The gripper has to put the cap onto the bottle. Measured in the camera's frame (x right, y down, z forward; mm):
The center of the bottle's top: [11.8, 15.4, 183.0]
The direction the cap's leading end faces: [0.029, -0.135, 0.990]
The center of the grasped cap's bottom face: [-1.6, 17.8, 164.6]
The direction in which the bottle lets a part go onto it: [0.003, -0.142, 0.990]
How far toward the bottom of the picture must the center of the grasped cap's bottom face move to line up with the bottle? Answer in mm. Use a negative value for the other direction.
+0.3
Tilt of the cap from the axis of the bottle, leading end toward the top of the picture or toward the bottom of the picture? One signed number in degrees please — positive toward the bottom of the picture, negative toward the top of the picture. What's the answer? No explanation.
0
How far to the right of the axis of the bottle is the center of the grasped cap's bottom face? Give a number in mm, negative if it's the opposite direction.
-13.4
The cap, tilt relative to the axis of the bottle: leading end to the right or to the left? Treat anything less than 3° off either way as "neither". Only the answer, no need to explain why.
neither
